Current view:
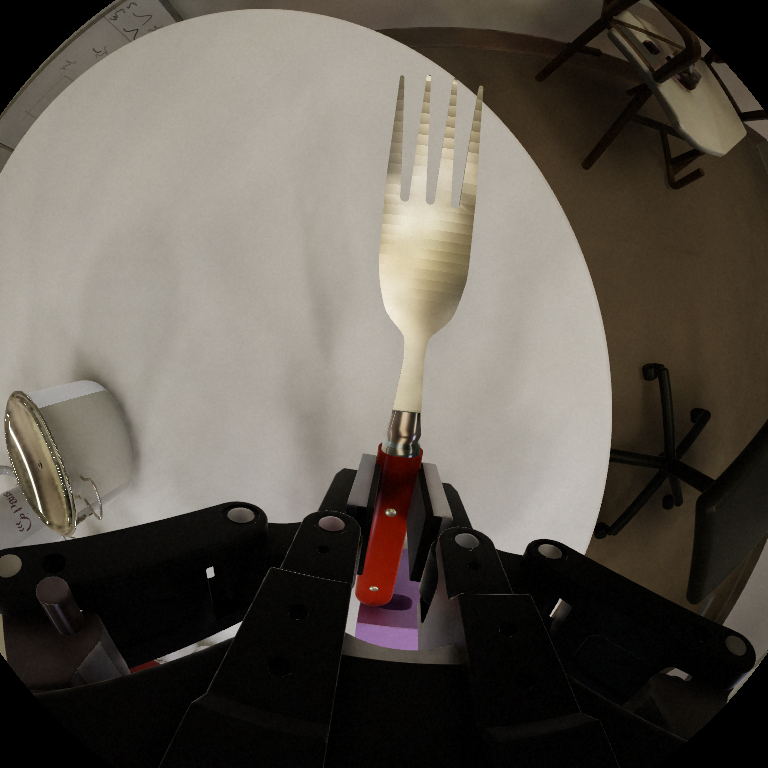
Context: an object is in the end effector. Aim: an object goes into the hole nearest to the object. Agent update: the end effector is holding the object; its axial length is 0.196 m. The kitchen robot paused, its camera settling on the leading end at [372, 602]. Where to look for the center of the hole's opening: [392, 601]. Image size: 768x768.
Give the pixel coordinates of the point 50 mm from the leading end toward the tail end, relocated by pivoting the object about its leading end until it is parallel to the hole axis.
[385, 522]
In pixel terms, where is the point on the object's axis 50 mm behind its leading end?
[382, 536]
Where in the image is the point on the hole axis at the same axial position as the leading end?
[392, 601]
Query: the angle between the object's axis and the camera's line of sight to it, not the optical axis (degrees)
31 deg
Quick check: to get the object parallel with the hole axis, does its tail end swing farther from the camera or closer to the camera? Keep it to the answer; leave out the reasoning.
Farther
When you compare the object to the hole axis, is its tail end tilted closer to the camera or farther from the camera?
Closer
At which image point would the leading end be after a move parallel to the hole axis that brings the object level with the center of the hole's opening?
[372, 602]
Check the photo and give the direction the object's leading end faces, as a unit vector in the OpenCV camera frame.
[-0.10, 0.93, 0.35]
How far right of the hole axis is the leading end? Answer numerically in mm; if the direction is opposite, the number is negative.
-9.7
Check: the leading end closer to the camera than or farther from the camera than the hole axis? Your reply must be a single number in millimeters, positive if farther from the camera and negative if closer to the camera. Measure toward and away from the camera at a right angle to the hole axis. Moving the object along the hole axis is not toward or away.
-3.1
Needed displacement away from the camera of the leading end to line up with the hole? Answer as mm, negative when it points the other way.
+3.1
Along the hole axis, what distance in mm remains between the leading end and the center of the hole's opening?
0.5 mm
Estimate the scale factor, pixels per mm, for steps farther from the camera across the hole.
1.4
